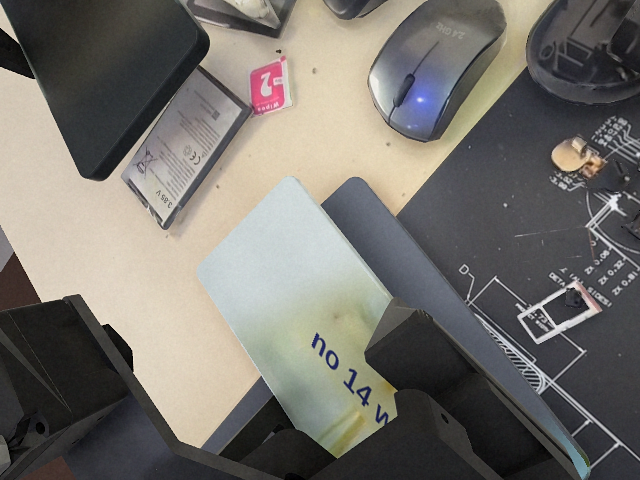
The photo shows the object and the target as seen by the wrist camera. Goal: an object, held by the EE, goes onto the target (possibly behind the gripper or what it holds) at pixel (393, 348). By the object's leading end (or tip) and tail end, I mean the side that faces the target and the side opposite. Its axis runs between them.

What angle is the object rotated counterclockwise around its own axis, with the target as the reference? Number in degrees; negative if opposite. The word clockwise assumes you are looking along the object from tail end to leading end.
0
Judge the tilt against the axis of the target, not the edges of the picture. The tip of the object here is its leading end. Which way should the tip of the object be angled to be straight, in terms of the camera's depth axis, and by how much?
Toward the camera, 2°
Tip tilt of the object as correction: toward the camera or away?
As correction, the tip should be tilted 2° toward the camera.
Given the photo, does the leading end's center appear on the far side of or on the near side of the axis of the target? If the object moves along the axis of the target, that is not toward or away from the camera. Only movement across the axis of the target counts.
far side
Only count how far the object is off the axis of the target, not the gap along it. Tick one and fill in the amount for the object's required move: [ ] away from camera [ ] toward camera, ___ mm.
Toward camera, 17.6 mm
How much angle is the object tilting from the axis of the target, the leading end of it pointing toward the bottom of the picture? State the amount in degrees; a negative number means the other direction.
-6
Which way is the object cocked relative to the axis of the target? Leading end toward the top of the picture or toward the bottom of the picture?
up
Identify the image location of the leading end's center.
(345, 361)
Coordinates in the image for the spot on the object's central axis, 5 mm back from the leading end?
(341, 363)
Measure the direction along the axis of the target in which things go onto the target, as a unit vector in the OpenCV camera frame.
[0.46, 0.13, 0.88]
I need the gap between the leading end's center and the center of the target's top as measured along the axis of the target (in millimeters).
17.2
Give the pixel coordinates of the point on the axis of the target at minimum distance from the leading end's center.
(380, 351)
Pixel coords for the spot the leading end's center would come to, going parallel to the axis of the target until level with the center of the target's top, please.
(360, 357)
